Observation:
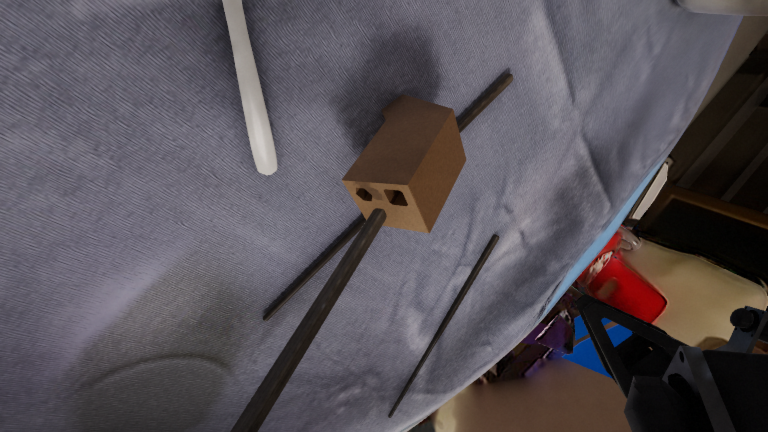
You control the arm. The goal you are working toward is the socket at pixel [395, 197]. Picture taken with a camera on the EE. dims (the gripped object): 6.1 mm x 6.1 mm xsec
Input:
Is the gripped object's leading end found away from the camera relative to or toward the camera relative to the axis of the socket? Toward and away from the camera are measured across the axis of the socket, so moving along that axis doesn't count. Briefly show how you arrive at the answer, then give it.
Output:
Leading end at (381, 211), socket at (395, 197)
Gap along the axis ≈ 6.4 mm
Pushed straight in, it lands at (387, 201)
Its miss has a component of 7.7 px away from the camera
Scale that way ≈ 1.11 px/mm
Offset = 7.7 / 1.11 = 6.9 mm
So: Away

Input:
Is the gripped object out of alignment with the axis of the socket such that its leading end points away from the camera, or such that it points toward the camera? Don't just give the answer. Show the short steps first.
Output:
If it were straight, the gripped object would be seen about 60° from end-on
It's seen about 53° from end-on
Its back end leans 60 - 53 = 7° toward the camera, so its leading end points away from the camera
So: Away

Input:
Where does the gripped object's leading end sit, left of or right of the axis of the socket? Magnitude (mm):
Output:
Left, 2.5 mm
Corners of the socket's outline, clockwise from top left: (382, 189), (401, 190), (409, 206), (390, 204)
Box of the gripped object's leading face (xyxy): [374, 206, 388, 215]
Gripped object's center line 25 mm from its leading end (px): (357, 249)
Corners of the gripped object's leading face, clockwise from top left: (374, 206), (384, 207), (388, 215), (378, 214)
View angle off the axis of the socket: 57°
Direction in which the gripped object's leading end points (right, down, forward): [0.42, -0.69, 0.59]
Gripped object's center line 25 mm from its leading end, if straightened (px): (356, 252)
